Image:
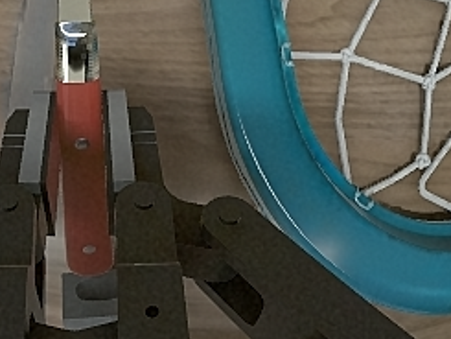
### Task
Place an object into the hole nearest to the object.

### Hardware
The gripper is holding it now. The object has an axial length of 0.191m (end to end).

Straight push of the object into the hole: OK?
Not yet. Swing the object's tail end 5 deg to the far side, pivoting on its leading end. Move the object 2.6 mm right and 4.4 mm to the near side. Then guide it straight in.
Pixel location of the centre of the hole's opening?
(100, 289)
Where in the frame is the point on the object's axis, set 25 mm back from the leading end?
(87, 227)
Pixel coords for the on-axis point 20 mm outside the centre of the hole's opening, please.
(96, 254)
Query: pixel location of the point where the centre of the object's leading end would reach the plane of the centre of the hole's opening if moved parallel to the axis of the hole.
(92, 281)
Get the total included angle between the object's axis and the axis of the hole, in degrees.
5
